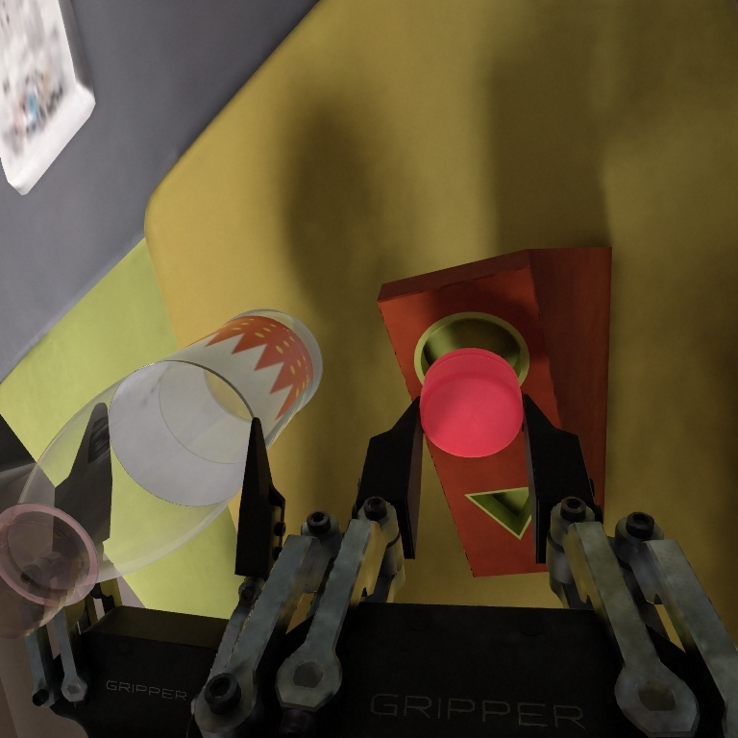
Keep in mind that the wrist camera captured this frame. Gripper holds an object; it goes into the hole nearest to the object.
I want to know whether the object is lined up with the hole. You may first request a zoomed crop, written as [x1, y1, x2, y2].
[410, 290, 570, 450]
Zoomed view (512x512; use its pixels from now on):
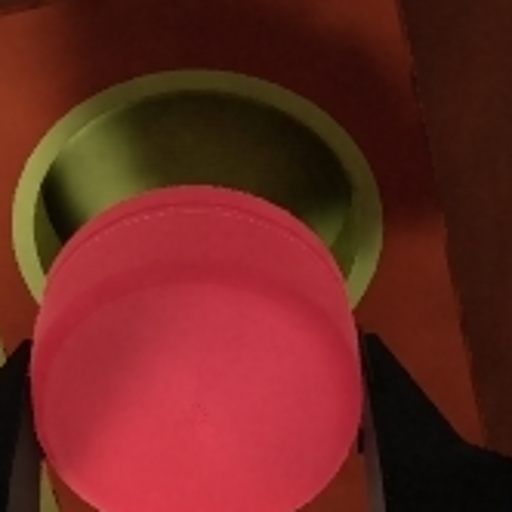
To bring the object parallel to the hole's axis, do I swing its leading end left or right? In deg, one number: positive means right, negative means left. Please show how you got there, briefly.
Leading end at (193, 319)
10 mm back along its center line: (192, 371)
If it were straight, that would be at (192, 377)
The difference has a component of 0.5 px right
At about 10.18 px/mm, that's 0.5 / 10.18 = 0.0 mm
Its rear end leans asin(0.0 / 10) = 0° that way
Answer: 0
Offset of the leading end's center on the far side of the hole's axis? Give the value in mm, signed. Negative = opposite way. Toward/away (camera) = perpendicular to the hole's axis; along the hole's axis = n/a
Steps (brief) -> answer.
Leading end at (193, 319), hole at (194, 232)
Gap along the axis ≈ 13.6 mm
Pushed straight in, it lands at (194, 249)
Its miss has a component of 16.9 px away from the camera
Scale that way ≈ 7.67 px/mm
Offset = 16.9 / 7.67 = 2.2 mm
Answer: 2.2
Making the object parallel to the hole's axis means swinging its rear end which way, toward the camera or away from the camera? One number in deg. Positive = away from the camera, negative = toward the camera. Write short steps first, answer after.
Leading end at (193, 319)
10 mm back along its center line: (192, 371)
If it were straight, that would be at (192, 377)
The difference has a component of 5.7 px toward the camera
At about 8.08 px/mm, that's 5.7 / 8.08 = 0.7 mm
Its rear end leans asin(0.7 / 10) = 4° that way, so its leading end points away from the camera
Answer: 4
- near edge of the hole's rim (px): (196, 89)
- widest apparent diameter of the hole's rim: 327 px
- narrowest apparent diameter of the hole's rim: 272 px
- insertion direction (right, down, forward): [0.16, -0.54, 0.83]
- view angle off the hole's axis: 32°
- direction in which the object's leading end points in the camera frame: [0.16, -0.48, 0.86]
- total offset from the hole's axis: 2.2 mm
